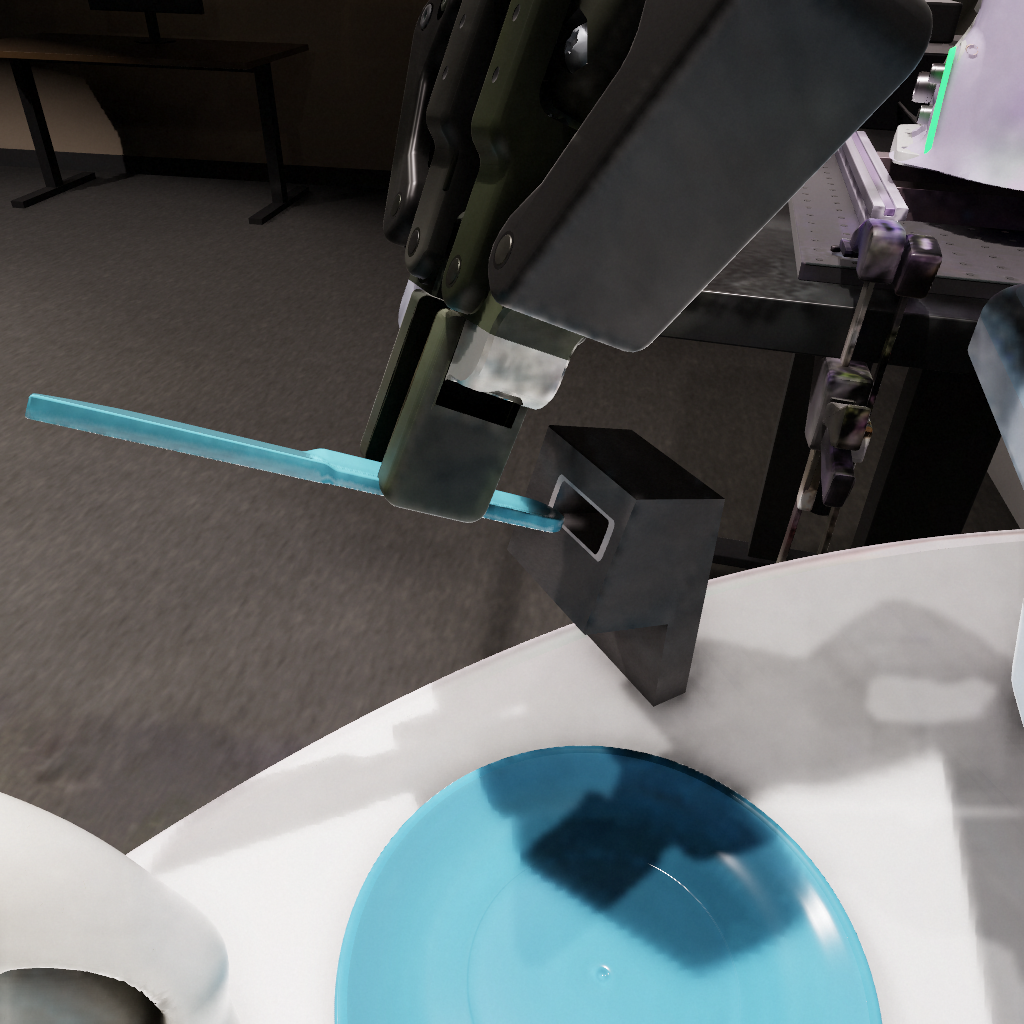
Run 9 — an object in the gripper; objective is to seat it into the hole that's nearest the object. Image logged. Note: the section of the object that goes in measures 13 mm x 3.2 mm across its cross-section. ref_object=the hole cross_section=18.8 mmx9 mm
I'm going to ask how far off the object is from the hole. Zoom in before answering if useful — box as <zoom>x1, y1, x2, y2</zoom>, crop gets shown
<zoom>430, 400, 650, 620</zoom>
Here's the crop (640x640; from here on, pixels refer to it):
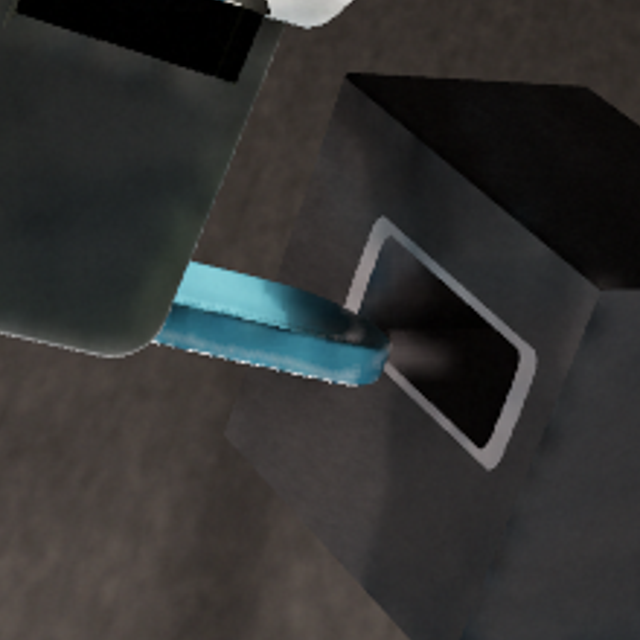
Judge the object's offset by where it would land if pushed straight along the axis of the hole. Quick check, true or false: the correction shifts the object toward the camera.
True
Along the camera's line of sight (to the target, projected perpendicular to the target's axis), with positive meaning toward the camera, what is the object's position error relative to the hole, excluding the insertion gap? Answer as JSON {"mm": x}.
{"mm": -1.6}
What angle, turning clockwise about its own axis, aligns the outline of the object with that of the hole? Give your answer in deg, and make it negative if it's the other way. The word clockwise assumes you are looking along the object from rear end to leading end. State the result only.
7
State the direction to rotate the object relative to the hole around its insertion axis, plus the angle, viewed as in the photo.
clockwise, 7°
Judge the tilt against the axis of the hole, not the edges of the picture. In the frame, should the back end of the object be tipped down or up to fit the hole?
down
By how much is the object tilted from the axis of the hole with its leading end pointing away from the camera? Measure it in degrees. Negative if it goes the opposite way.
-4
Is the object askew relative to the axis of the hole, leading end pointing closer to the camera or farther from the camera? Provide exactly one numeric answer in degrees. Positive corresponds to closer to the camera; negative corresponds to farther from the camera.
4
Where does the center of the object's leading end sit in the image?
(376, 347)
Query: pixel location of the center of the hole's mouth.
(434, 340)
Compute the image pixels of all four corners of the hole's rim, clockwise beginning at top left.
(386, 230), (524, 354), (484, 455), (351, 327)
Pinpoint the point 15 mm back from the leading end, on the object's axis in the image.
(209, 309)
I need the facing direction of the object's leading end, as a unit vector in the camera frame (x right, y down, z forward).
[0.85, 0.19, 0.50]
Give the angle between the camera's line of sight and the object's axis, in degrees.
57°
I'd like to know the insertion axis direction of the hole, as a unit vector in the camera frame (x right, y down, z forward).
[0.82, -0.01, 0.57]
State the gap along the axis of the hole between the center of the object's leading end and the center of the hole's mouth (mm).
4.5 mm
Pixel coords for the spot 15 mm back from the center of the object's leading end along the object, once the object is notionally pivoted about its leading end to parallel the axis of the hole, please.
(215, 351)
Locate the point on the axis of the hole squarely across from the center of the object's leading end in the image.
(388, 341)
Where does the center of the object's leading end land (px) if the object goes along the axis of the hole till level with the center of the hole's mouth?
(421, 346)
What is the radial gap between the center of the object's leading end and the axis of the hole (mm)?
1.6 mm
